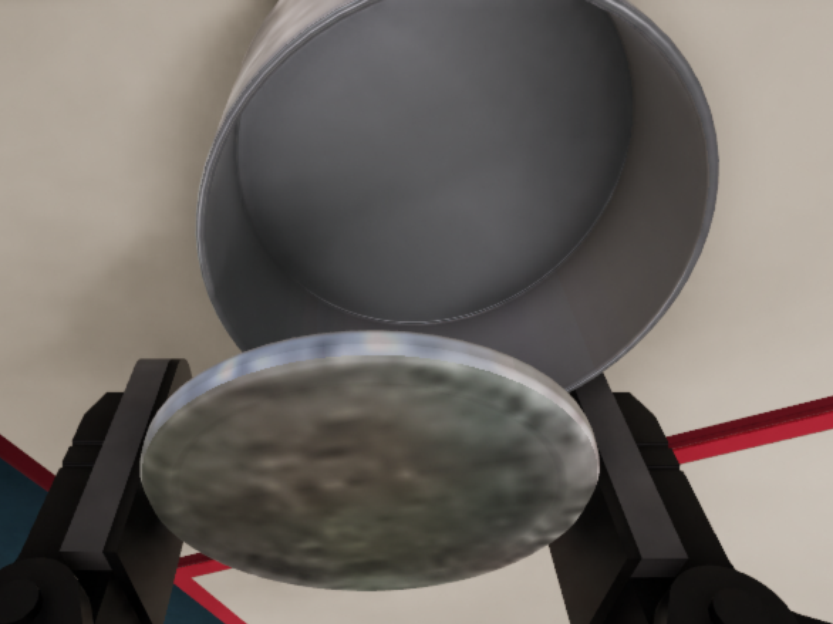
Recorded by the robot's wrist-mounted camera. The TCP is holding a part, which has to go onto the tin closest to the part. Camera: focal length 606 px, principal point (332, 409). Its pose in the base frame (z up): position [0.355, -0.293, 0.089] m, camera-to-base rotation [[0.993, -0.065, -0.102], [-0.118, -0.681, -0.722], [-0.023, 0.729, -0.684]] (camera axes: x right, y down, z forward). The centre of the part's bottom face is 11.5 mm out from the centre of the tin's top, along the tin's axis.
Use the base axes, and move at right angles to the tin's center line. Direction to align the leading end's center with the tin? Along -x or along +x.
+x
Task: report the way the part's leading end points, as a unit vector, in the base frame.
[0.01, 0.08, -1.00]
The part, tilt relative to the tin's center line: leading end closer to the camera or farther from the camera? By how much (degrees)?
Closer, 5°
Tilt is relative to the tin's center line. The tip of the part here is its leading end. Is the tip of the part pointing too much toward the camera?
Yes
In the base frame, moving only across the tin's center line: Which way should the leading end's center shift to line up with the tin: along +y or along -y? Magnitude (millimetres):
+y, 25.7 mm
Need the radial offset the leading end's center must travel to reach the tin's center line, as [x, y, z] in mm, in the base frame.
[11.4, 25.7, 0.0]
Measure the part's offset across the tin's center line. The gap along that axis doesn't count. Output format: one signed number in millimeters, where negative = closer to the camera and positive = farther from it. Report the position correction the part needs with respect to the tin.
-25.5
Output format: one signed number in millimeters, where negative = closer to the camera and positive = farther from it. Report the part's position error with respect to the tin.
25.5
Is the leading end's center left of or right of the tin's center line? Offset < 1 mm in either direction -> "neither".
Left
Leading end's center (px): (365, 485)
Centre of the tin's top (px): (445, 267)
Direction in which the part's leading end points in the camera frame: [0.02, -0.78, 0.62]
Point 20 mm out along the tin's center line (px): (467, 390)
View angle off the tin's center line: 35°
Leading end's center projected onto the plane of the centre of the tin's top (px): (364, 422)
